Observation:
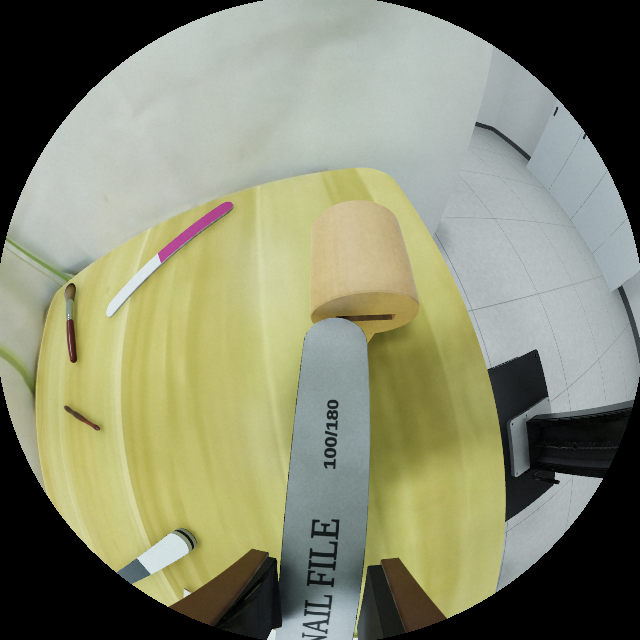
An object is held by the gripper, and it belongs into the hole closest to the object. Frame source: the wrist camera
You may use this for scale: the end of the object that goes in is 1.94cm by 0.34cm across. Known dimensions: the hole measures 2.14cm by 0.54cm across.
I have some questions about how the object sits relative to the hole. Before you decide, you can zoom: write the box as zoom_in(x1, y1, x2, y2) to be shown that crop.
zoom_in(160, 220, 480, 540)
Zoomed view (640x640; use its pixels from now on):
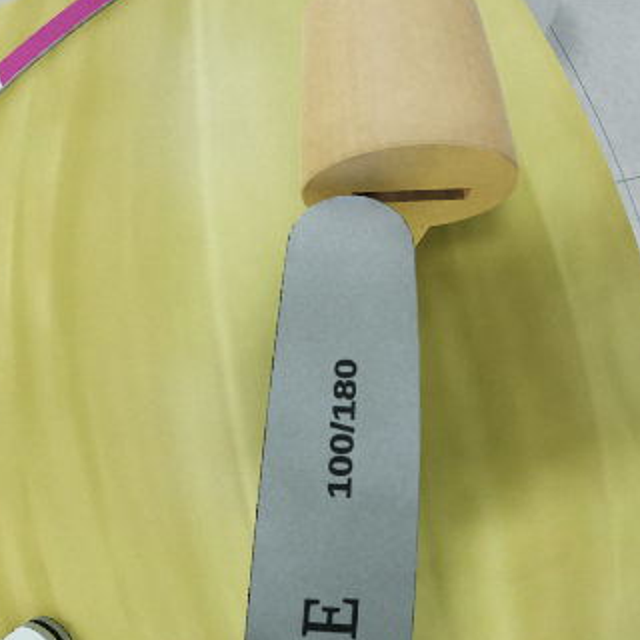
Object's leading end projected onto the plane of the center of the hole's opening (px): (351, 187)
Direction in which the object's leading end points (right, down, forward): [0.07, -0.79, 0.61]
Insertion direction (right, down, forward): [-0.01, -0.93, 0.37]

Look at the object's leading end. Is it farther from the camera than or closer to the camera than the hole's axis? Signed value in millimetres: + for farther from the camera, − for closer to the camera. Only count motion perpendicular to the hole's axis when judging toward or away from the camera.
-5.7

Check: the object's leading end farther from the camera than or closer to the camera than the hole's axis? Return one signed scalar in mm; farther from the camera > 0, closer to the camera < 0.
-5.7
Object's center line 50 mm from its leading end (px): (336, 532)
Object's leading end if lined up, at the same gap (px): (412, 208)

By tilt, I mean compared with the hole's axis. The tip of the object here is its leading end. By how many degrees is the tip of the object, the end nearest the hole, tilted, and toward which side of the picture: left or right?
2° to the right

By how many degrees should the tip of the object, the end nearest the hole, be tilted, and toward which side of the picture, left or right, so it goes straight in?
2° to the left
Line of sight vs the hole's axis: 69°
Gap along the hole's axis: 2.4 mm
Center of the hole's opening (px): (411, 196)
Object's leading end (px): (352, 200)

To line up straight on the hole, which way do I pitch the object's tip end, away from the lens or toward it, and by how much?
Toward the lens, 16°

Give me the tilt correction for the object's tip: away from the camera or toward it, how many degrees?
Toward the camera, 16°
